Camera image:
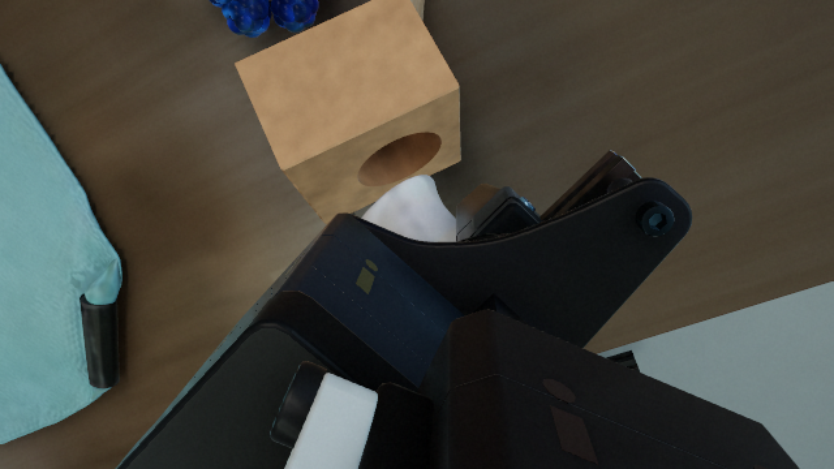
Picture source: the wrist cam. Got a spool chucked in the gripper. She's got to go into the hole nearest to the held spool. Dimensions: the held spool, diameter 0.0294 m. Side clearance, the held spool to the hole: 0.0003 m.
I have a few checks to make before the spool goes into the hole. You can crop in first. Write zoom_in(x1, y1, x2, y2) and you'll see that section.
zoom_in(180, 10, 480, 310)
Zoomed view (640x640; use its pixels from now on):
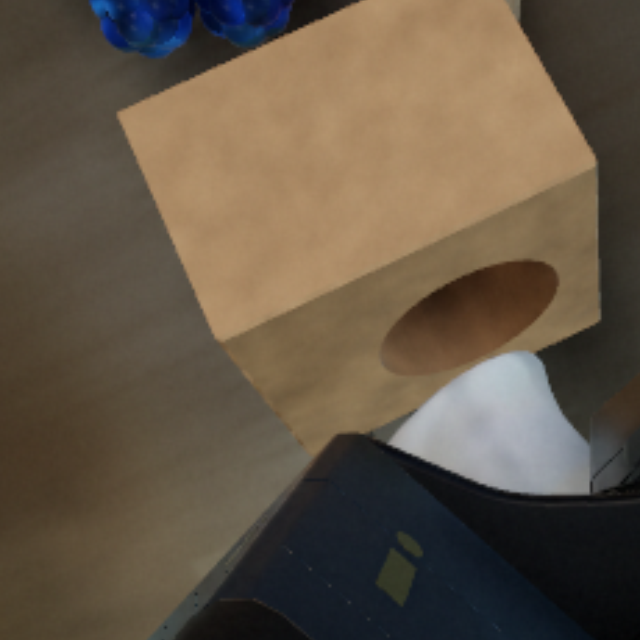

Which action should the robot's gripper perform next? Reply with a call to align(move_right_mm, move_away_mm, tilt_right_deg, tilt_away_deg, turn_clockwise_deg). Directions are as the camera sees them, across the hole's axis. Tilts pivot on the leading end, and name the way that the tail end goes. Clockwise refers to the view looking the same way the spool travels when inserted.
align(9.0, 17.8, -14, 0, 0)
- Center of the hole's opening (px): [470, 320]
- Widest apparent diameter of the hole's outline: 197 px
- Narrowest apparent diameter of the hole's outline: 80 px
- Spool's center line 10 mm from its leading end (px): [500, 482]
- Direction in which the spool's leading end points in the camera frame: [-0.63, -0.72, 0.28]
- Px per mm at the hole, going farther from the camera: 2.7
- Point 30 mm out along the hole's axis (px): [556, 489]
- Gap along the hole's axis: 20.8 mm
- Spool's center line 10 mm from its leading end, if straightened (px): [485, 493]
